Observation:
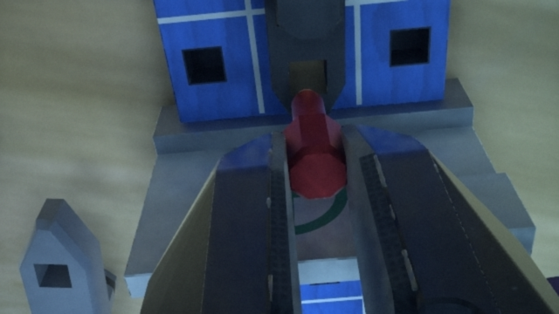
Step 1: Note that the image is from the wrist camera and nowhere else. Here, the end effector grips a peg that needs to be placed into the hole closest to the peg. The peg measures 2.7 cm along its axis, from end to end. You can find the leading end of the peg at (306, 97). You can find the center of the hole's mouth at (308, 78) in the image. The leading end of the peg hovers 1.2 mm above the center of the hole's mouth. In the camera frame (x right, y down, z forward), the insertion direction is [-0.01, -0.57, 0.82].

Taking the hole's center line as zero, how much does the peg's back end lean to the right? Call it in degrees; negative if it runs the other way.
1

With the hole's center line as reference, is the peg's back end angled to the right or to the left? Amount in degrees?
1° right

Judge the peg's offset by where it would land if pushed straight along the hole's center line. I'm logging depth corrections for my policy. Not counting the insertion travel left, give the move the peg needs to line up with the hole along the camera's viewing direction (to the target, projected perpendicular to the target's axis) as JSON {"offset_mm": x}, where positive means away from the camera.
{"offset_mm": -4}

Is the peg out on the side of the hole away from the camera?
Yes

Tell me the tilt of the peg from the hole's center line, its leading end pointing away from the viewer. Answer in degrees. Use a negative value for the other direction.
0
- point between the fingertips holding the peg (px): (312, 140)
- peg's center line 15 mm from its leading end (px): (312, 137)
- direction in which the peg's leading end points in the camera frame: [-0.03, -0.57, 0.82]
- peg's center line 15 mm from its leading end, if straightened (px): (310, 138)
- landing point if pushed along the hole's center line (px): (306, 94)
